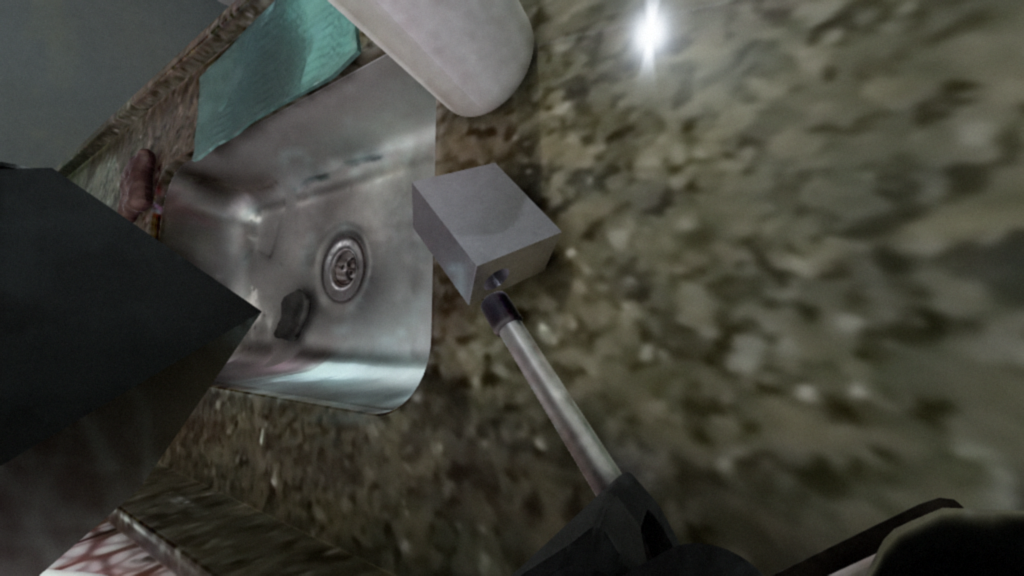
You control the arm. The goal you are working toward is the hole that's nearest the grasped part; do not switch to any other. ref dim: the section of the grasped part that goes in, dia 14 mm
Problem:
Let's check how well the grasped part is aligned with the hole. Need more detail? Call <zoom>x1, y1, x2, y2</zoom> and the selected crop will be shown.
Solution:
<zoom>410, 260, 570, 420</zoom>
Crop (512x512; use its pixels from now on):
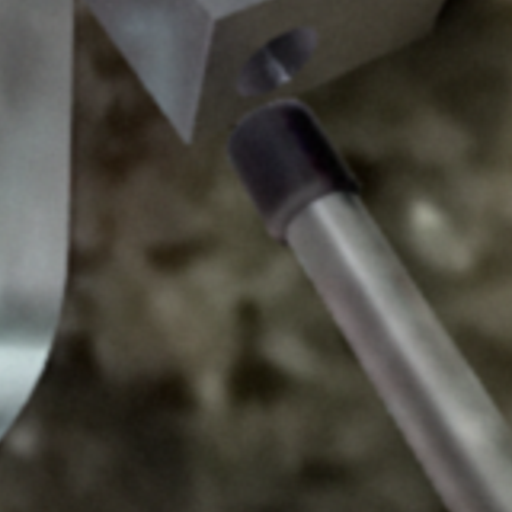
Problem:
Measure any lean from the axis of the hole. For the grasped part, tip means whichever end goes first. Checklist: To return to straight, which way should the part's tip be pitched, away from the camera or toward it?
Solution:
The tip should be pitched 10.6° toward the camera.
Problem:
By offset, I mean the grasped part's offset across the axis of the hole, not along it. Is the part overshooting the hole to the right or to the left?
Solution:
left
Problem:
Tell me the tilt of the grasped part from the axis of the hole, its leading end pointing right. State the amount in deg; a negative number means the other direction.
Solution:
4.6
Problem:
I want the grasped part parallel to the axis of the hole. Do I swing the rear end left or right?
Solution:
right
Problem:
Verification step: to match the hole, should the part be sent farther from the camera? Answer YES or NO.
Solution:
YES
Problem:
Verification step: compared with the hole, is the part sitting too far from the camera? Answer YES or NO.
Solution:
NO
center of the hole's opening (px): [277, 62]
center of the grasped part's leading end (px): [266, 129]
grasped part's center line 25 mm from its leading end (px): [348, 264]
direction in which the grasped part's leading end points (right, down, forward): [-0.46, -0.69, 0.55]
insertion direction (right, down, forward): [-0.58, -0.72, 0.39]
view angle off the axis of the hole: 64.5°
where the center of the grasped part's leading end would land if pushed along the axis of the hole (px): [233, 85]
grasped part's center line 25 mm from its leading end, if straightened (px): [368, 264]
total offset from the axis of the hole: 8 mm
